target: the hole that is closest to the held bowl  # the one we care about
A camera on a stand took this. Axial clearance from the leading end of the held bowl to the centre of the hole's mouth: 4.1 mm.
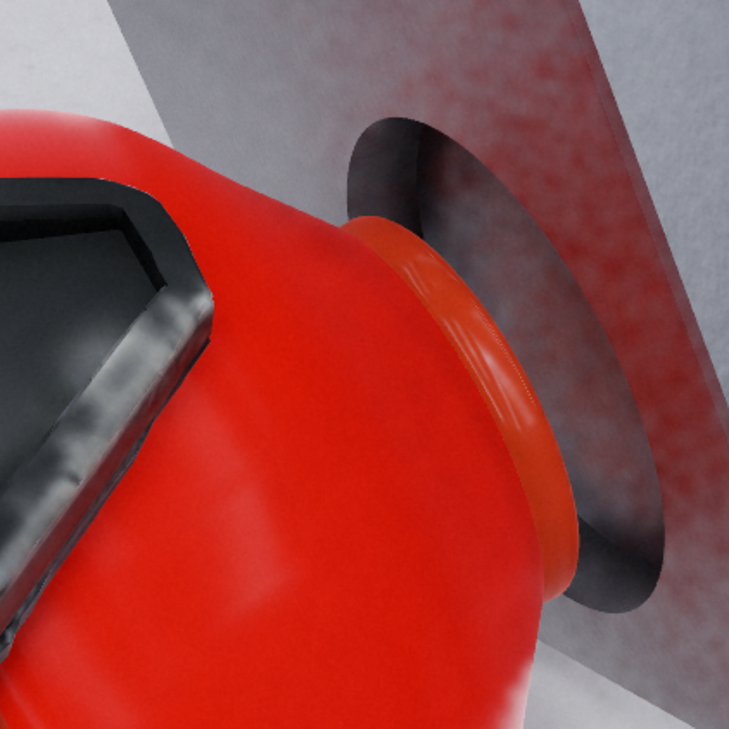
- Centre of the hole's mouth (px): (485, 373)
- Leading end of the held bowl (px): (452, 407)
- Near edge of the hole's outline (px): (595, 313)
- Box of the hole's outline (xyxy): [346, 118, 664, 613]
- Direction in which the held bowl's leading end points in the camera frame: [0.87, -0.45, 0.18]
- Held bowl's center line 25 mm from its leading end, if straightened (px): (266, 505)
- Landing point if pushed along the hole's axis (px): (482, 391)
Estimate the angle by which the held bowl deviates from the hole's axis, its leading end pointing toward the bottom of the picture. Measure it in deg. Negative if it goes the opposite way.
0
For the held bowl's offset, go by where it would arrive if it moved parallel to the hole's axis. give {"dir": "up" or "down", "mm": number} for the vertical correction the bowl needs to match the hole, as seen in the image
{"dir": "up", "mm": 1.7}
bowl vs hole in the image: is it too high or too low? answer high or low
low
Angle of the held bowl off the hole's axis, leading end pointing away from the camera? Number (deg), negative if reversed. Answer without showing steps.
0
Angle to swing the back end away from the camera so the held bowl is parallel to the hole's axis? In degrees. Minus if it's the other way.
0
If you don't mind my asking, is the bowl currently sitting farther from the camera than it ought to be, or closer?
farther
